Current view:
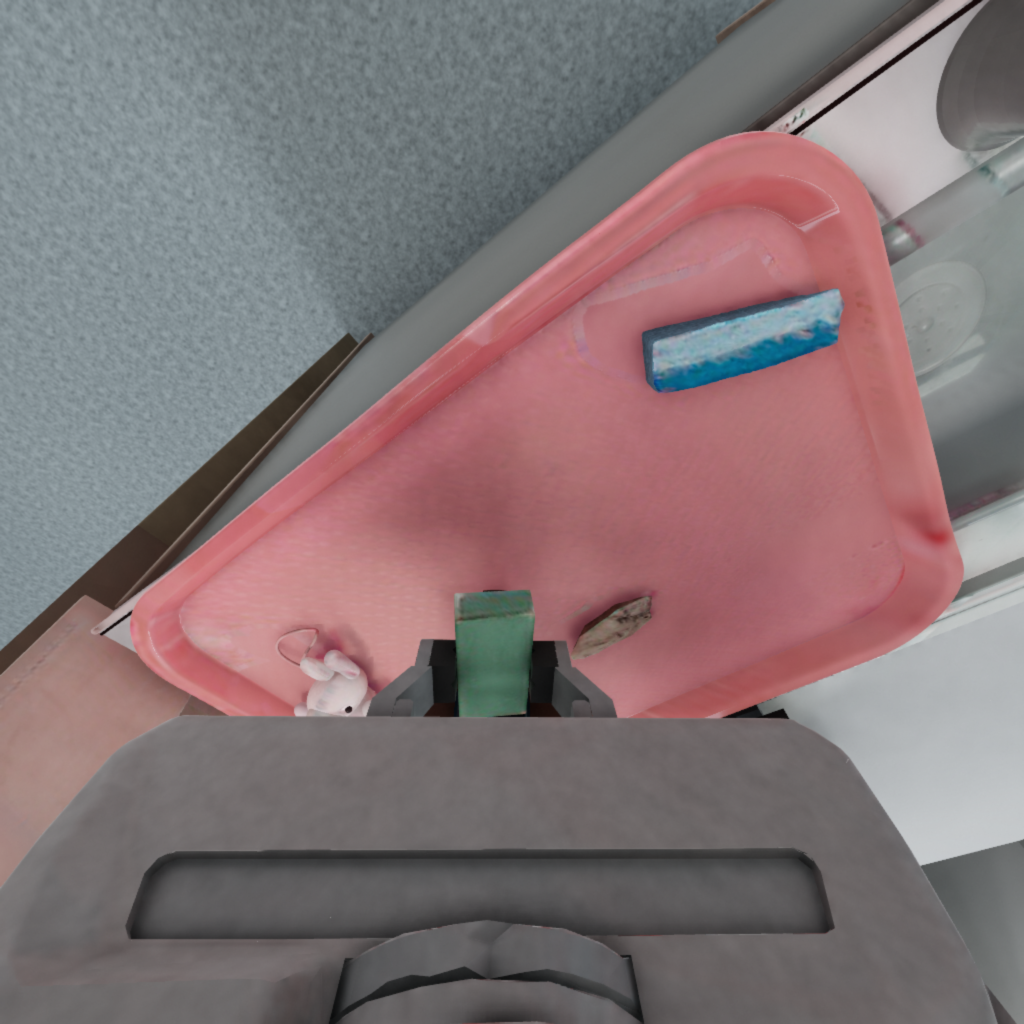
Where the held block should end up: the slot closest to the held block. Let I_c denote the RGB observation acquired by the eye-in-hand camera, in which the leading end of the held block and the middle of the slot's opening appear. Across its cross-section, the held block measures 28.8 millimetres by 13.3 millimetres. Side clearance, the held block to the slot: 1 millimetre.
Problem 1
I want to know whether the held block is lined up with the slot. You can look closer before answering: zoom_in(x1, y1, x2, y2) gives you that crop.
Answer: zoom_in(420, 540, 640, 760)
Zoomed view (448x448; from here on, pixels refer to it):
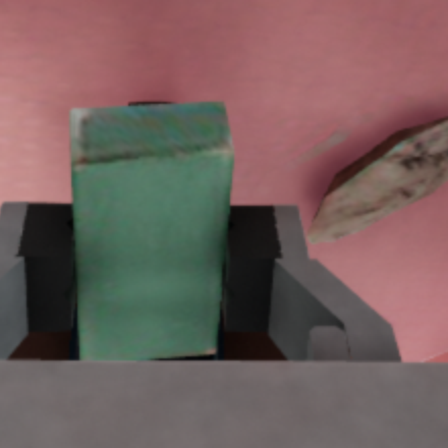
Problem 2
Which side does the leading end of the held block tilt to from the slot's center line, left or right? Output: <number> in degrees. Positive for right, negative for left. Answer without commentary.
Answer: -1
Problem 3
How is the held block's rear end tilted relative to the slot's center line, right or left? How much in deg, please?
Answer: Right, 1°
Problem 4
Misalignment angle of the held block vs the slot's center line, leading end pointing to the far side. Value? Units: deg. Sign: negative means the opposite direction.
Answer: +1
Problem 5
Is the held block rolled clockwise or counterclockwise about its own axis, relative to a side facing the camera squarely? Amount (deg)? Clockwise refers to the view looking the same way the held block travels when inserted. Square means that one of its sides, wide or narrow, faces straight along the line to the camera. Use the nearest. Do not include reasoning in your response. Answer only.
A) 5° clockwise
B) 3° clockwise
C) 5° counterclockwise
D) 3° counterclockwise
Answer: C
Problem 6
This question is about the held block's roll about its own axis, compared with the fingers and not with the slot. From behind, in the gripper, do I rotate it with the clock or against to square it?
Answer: with
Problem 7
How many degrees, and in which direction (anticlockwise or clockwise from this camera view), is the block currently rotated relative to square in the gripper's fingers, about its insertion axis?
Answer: 5°, anticlockwise
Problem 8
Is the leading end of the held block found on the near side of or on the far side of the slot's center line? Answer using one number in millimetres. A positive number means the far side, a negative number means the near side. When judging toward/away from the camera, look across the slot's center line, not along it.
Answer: -0.1
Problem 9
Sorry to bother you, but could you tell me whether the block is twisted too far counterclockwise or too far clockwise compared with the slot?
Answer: Counterclockwise
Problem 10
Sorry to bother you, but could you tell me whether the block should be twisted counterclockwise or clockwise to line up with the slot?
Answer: Clockwise
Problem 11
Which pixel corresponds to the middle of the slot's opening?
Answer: (146, 340)
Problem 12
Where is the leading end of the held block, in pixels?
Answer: (146, 332)
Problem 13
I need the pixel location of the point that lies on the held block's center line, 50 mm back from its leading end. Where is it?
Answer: (149, 175)
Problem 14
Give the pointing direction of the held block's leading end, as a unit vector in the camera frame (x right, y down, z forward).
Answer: [-0.04, 0.82, 0.57]
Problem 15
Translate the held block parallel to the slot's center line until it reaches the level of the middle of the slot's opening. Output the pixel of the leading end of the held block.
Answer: (146, 340)
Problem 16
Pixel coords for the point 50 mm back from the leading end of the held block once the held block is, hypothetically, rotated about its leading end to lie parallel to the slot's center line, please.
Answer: (145, 171)
